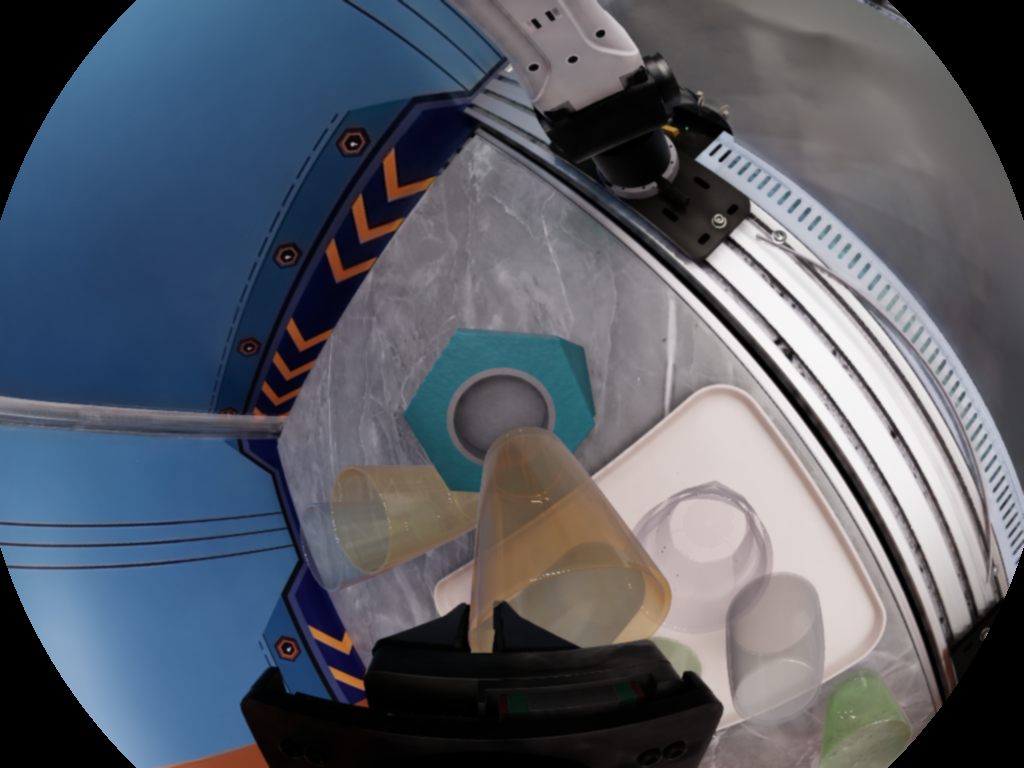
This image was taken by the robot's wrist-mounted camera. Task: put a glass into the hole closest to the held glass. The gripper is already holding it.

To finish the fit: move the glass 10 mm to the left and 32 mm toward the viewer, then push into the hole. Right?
Yes. It's already straight, so go ahead.

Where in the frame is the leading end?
x=526, y=464

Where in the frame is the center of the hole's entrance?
x=501, y=421

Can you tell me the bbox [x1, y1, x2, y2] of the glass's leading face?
[483, 425, 567, 498]

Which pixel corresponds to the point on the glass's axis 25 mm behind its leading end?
x=531, y=483

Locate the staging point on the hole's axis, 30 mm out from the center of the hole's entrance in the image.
x=504, y=439

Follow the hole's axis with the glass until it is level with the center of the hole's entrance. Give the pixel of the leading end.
x=524, y=457

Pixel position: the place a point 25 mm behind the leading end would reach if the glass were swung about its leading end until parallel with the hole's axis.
x=531, y=482
